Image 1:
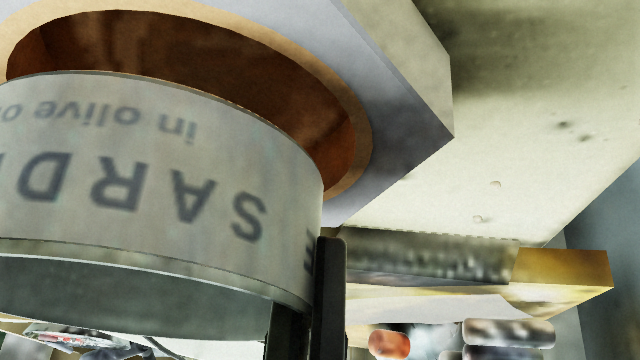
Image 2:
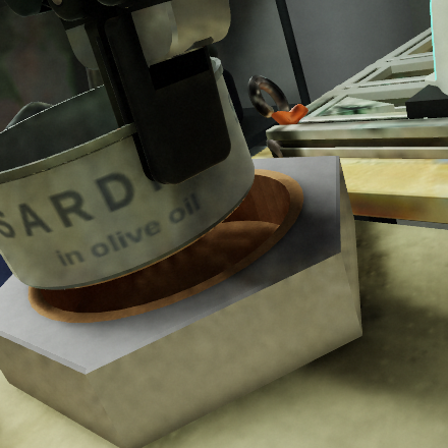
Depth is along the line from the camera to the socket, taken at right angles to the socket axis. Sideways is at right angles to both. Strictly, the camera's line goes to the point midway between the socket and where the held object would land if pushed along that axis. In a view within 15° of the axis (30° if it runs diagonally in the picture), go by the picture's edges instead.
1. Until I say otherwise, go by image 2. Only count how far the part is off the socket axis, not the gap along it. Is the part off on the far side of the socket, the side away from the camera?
Yes
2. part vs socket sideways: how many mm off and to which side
6.1 mm, left
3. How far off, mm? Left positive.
6.1 mm
